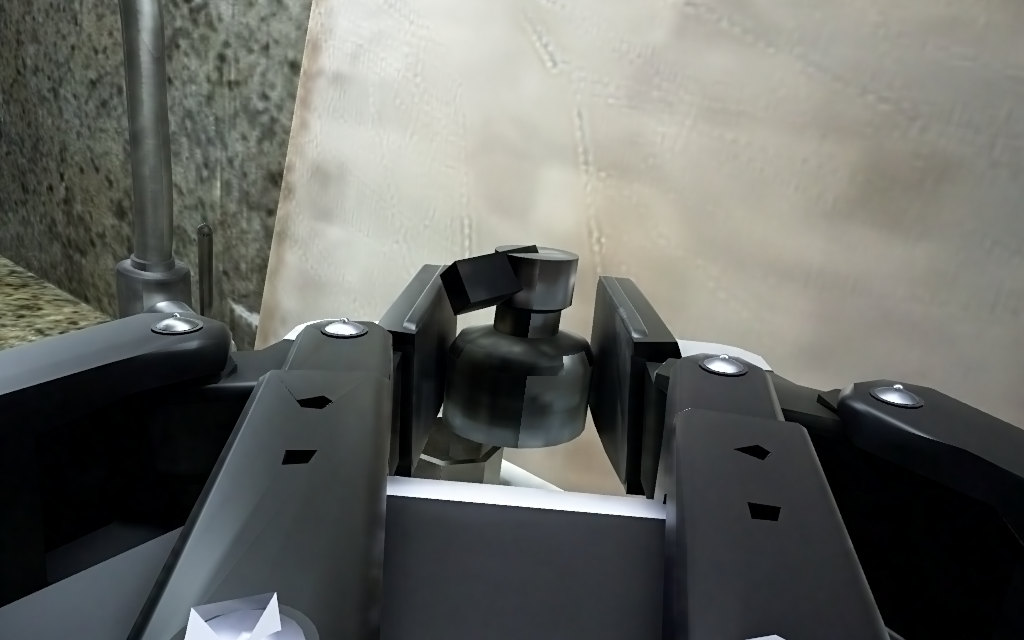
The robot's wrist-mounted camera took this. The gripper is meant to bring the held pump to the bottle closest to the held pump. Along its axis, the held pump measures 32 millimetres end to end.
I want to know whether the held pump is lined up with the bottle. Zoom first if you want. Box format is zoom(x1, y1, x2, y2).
zoom(300, 110, 690, 500)
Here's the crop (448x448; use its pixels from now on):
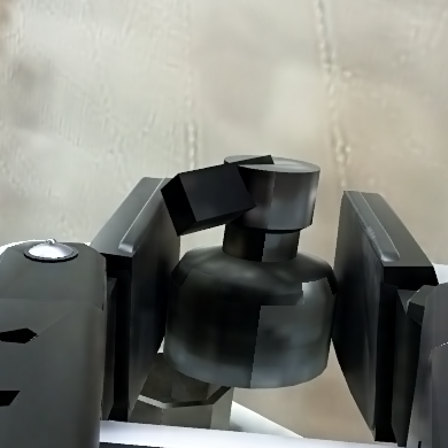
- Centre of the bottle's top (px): (170, 375)
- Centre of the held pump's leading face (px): (245, 358)
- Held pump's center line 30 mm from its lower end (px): (271, 165)
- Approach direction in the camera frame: [-0.13, 0.94, 0.31]
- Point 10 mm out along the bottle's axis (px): (177, 316)
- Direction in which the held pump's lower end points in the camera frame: [-0.13, 0.96, 0.24]
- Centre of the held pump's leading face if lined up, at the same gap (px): (173, 349)
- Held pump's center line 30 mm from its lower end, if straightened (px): (272, 168)
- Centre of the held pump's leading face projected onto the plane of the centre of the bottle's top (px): (241, 384)

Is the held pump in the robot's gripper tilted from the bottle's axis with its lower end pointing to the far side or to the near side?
Near side

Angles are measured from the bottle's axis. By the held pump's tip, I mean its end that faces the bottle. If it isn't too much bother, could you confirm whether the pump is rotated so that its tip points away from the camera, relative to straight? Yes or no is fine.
No
